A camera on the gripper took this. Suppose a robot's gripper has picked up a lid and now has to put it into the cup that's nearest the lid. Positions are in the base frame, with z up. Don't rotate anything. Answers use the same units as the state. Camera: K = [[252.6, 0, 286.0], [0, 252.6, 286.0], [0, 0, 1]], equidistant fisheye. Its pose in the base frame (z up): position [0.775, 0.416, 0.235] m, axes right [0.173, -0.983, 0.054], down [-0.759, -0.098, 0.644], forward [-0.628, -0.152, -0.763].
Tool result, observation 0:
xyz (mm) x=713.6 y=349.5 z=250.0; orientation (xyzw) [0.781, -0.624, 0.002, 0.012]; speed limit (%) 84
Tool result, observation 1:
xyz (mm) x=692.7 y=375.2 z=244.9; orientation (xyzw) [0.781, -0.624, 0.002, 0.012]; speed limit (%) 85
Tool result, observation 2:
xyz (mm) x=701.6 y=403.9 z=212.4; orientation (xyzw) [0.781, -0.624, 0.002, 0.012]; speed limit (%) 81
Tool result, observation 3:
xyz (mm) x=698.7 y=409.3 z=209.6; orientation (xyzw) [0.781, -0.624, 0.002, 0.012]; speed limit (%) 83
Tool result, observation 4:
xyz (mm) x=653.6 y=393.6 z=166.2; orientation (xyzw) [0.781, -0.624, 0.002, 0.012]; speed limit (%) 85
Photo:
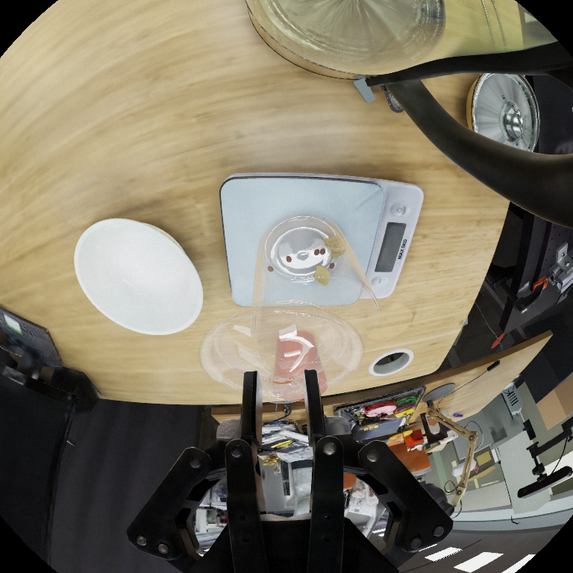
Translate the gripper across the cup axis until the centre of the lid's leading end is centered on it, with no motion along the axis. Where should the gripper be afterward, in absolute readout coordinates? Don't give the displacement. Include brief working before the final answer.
Now at x=653.6 y=393.6 z=166.2
Move by x=-3.5 y=-25.6 z=0.0
x: 653.6 - 3.5 = 650.1
y: 393.6 - 25.6 = 368.0
z: 166.2 + 0.0 = 166.2
Answer: x=650.1 y=368.0 z=166.2
